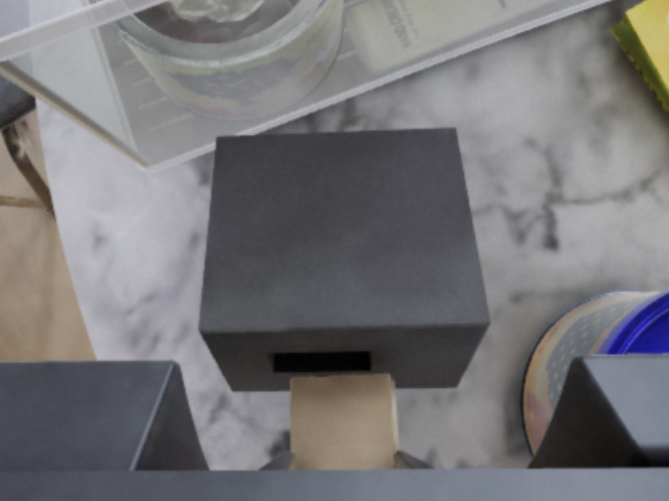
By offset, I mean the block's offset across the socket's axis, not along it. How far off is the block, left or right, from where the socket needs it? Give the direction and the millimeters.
5.8 mm right
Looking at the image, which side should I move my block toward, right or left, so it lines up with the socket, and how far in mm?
Left, 5.8 mm
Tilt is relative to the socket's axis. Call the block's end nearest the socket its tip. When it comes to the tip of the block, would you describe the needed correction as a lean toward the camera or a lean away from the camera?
Away
